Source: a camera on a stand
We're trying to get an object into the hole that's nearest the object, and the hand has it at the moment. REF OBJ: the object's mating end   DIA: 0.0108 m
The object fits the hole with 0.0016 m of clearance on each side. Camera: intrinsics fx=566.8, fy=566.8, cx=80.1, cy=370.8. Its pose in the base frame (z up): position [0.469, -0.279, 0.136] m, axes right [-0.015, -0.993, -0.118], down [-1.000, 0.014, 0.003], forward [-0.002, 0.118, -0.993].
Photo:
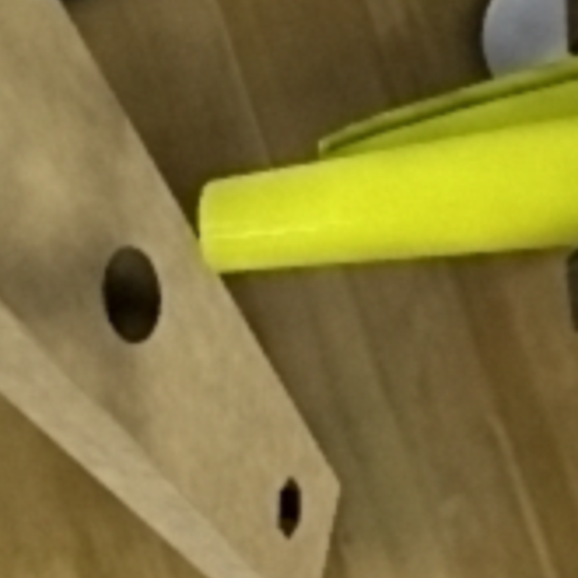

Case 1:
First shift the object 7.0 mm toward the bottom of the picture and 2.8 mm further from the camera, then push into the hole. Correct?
No. Tilt the object's tail end 3 deg toward the top of the picture and 10 deg nearer to the camera, pivoting on its leading end. Then make that move, and guide it straight in.
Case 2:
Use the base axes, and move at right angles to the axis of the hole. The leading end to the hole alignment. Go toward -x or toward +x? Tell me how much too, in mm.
-x, 6.3 mm
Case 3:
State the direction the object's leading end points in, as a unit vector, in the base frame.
[0.01, 0.91, -0.42]
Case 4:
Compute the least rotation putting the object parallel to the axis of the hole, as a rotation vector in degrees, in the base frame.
[-10, 0, 1]
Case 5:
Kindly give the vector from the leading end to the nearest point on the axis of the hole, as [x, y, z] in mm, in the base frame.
[-6.3, -2.4, -3.5]
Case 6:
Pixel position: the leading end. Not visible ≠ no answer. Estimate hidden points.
(212, 227)
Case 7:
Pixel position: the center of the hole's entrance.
(133, 295)
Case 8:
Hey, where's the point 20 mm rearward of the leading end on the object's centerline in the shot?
(402, 202)
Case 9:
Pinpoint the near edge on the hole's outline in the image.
(103, 301)
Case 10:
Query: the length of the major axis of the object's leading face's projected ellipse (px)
91 px
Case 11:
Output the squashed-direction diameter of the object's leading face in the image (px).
28 px
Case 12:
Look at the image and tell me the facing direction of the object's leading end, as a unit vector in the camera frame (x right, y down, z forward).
[-0.85, 0.00, 0.52]
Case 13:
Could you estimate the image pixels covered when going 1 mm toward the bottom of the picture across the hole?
7.0
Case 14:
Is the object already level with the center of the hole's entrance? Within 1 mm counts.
No
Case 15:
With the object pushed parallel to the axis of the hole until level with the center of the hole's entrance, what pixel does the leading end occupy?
(114, 247)
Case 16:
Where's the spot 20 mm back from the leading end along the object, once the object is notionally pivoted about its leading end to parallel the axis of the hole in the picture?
(397, 191)
